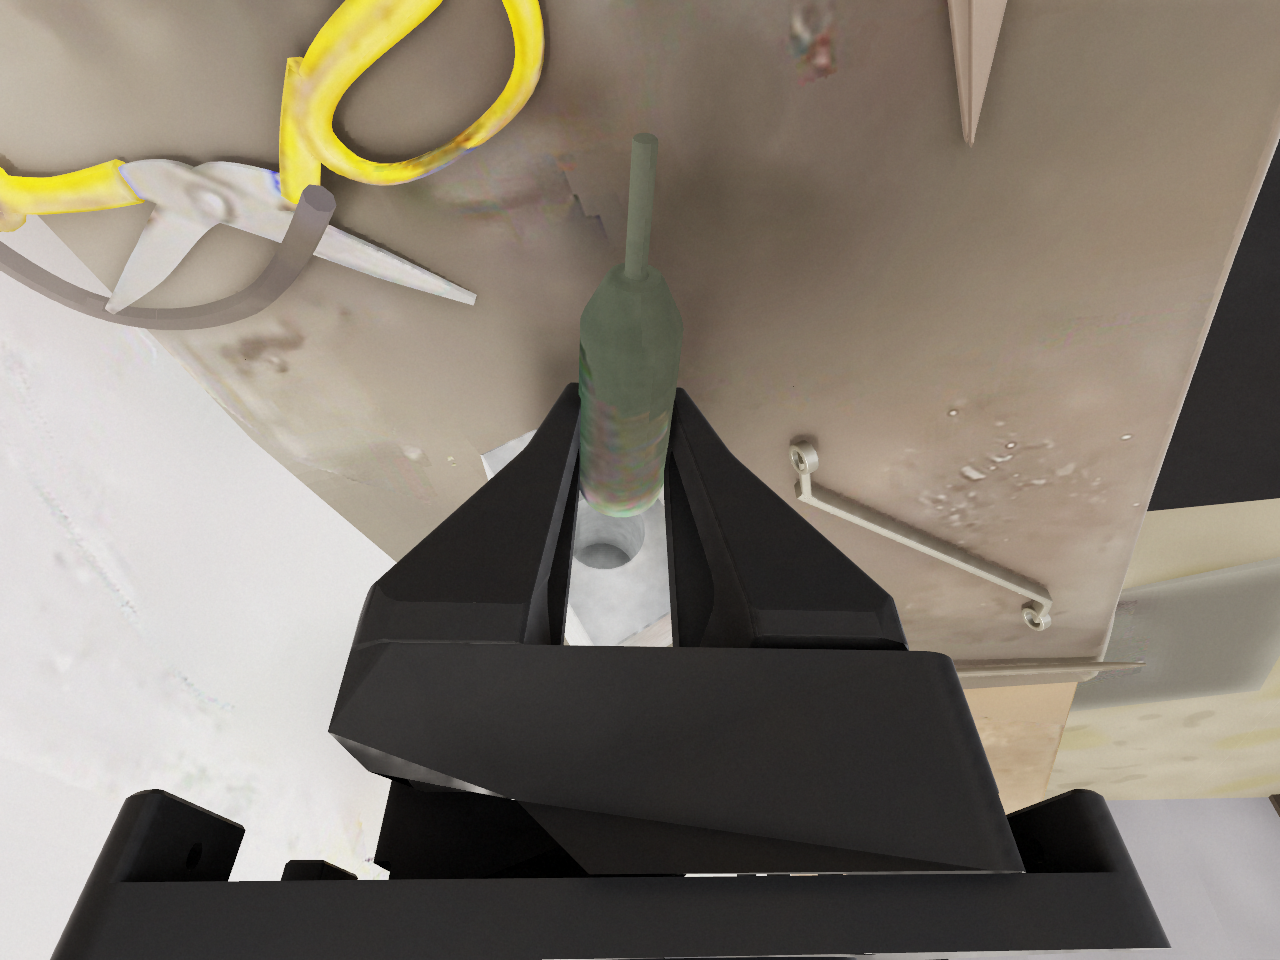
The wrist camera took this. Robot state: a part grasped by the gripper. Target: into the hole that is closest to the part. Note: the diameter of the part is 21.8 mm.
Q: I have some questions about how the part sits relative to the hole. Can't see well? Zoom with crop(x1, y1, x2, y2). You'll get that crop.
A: crop(350, 260, 820, 730)
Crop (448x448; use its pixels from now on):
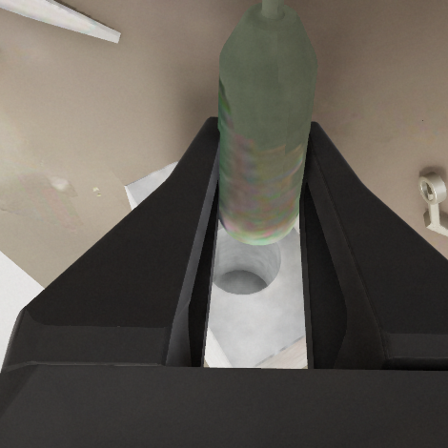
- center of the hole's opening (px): (242, 257)
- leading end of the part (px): (257, 216)
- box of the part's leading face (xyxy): [218, 187, 296, 247]
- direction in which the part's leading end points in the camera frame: [-0.07, 0.65, 0.76]
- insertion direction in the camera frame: [-0.08, 0.46, 0.88]
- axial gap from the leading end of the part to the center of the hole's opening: 25.4 mm
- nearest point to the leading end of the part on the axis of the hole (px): (244, 220)
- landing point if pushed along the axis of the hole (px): (253, 253)
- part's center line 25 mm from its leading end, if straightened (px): (262, 166)

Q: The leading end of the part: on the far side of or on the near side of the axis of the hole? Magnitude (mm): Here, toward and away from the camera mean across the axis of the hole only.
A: 1.6 mm to the far side

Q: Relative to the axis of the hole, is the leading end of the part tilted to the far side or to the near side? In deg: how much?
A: 13° to the near side

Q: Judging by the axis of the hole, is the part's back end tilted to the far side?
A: yes

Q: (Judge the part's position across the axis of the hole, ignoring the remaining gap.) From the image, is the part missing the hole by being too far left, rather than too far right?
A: No

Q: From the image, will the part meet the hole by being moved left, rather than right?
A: Yes
